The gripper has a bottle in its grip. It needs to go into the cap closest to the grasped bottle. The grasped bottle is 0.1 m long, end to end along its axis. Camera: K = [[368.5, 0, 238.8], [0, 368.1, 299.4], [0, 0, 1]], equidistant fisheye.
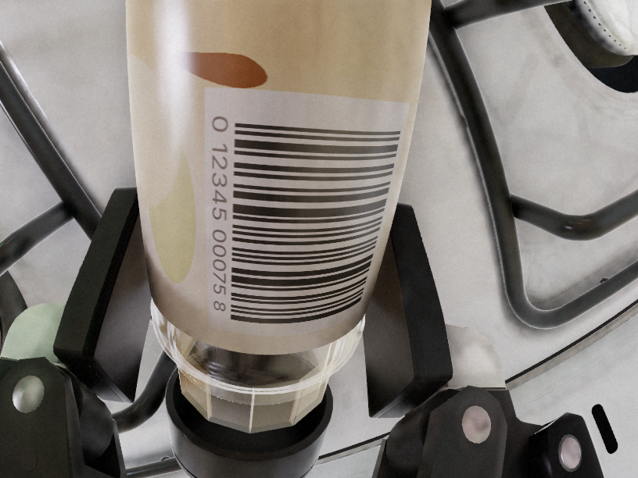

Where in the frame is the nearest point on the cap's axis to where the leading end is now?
(252, 372)
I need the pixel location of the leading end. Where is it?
(253, 368)
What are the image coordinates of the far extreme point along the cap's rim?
(254, 344)
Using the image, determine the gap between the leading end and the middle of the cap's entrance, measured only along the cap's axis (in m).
0.006 m
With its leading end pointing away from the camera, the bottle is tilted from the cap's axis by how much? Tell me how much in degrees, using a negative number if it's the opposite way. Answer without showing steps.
9
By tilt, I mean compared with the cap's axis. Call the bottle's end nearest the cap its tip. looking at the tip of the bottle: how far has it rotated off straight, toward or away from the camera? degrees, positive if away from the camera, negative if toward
+9°
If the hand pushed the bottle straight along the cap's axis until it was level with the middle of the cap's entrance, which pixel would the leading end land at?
(251, 386)
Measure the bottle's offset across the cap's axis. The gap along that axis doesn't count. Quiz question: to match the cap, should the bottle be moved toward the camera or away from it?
Toward it
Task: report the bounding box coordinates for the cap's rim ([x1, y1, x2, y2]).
[172, 344, 326, 453]
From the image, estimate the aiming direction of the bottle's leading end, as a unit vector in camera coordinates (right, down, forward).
[-0.03, 0.78, 0.63]
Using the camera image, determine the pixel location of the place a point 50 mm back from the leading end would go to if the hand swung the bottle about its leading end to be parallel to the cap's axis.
(269, 163)
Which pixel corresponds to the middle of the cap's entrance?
(250, 391)
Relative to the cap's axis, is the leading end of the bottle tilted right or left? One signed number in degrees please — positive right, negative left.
0
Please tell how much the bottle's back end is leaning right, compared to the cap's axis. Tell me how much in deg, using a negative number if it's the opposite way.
0
